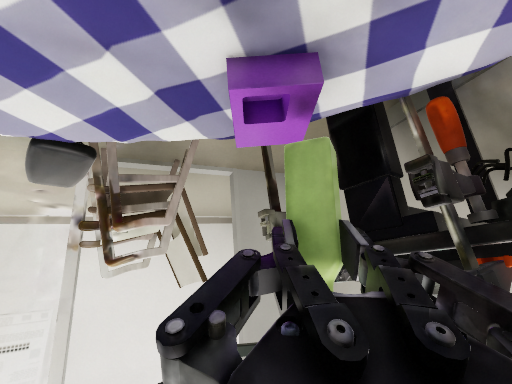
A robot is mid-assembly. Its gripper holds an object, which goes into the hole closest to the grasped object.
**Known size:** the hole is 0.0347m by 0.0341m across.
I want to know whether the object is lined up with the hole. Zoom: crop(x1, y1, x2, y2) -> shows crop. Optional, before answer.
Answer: crop(170, 40, 420, 290)
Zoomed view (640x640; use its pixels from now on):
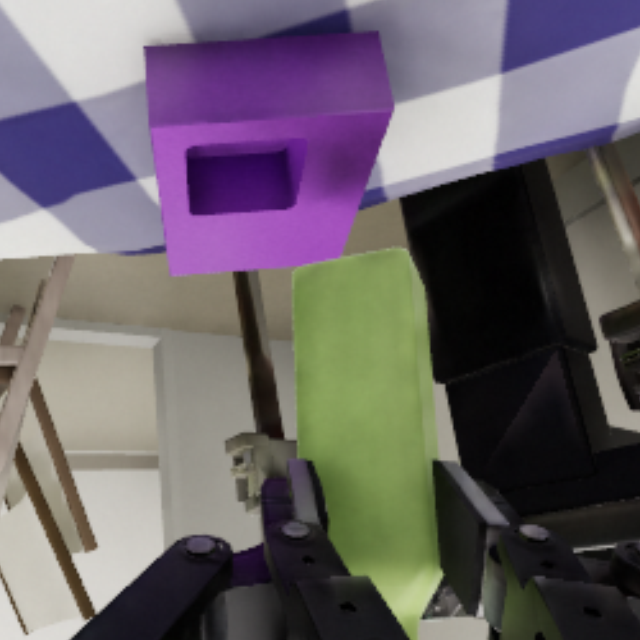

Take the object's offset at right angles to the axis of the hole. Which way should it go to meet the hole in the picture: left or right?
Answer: Left

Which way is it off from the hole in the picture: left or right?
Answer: Right
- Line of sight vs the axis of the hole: 54 degrees
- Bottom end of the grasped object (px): [359, 273]
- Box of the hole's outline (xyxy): [184, 137, 309, 216]

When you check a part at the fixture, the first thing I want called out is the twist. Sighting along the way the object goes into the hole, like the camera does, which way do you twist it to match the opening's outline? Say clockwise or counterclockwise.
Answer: clockwise

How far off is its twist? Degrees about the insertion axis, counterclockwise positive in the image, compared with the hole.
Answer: +27
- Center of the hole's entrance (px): [244, 180]

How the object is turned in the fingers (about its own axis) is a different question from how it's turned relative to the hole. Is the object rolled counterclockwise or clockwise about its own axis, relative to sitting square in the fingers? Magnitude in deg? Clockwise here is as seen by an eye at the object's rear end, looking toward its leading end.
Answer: Counterclockwise, 24 degrees

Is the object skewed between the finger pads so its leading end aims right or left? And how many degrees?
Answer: Left, 1 degree
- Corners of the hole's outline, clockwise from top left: [184, 145], [309, 137], [295, 208], [189, 216]
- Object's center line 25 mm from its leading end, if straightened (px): [374, 355]

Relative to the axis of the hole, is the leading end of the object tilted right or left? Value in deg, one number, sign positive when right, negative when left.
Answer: 6

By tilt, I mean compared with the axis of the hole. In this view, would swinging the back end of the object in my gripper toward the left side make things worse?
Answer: Yes
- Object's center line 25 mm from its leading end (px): [364, 358]

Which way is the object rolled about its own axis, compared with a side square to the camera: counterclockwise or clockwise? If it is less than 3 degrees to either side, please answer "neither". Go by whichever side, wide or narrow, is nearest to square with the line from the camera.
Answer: Counterclockwise
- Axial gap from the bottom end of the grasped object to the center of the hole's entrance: 34.2 mm

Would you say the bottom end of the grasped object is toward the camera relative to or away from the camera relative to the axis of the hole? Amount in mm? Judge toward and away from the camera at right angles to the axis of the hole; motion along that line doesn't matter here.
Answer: Away, 5.8 mm

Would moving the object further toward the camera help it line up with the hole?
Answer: Yes

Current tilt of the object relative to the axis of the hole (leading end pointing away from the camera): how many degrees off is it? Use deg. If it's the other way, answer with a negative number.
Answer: -4
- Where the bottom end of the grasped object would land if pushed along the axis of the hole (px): [341, 172]
